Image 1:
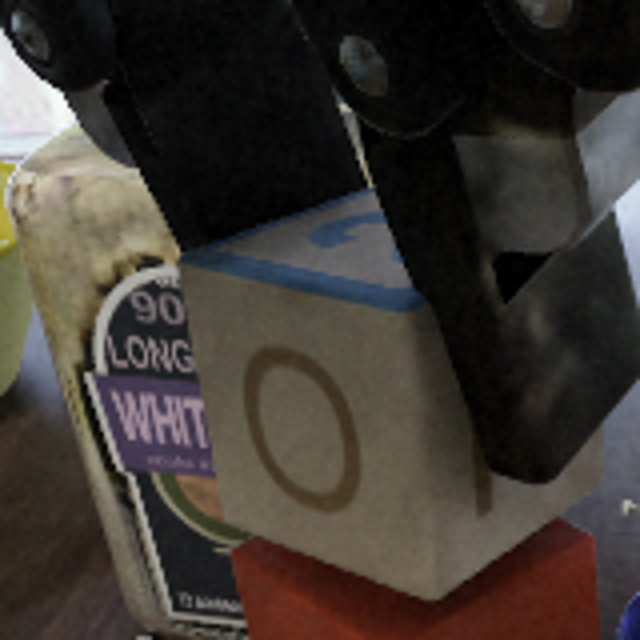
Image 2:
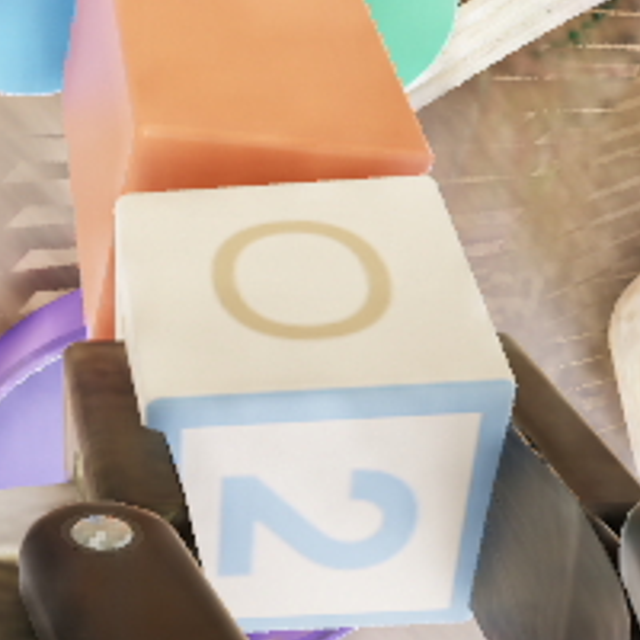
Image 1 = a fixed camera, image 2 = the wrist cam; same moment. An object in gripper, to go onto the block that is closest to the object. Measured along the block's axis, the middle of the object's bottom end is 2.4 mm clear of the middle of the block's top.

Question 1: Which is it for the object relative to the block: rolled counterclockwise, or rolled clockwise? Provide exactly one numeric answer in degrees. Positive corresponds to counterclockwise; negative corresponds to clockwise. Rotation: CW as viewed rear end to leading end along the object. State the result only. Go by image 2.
+10.6

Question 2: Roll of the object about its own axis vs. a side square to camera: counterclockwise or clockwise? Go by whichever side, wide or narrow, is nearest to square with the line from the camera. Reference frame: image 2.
clockwise

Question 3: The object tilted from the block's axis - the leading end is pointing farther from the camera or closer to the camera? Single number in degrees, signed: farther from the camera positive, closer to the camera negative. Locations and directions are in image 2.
-3.1

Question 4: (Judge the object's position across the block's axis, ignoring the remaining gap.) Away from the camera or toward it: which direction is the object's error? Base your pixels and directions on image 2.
Away from the camera.

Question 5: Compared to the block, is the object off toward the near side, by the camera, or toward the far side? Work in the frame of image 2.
Toward the far side, 3 mm.

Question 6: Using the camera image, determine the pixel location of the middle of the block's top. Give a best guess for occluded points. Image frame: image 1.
[409, 538]

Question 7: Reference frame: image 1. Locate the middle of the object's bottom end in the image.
[417, 506]

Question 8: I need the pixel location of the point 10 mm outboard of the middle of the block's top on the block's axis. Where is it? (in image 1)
[398, 459]

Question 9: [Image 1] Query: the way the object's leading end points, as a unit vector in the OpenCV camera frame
[0.05, 0.86, 0.51]

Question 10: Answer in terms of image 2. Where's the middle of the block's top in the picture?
[254, 265]

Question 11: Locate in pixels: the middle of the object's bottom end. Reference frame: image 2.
[265, 301]

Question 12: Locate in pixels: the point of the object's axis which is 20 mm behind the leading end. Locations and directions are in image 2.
[299, 438]

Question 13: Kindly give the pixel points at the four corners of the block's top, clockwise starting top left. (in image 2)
[136, 125], [440, 155], [361, 392], [86, 366]

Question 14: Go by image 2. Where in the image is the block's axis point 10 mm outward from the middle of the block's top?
[269, 324]

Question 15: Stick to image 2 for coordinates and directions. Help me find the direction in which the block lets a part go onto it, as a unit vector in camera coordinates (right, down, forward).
[0.03, -0.58, 0.81]

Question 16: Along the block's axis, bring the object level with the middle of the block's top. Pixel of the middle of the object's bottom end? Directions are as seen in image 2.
[262, 287]

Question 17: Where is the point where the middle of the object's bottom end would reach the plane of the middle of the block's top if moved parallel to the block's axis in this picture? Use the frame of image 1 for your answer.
[420, 525]
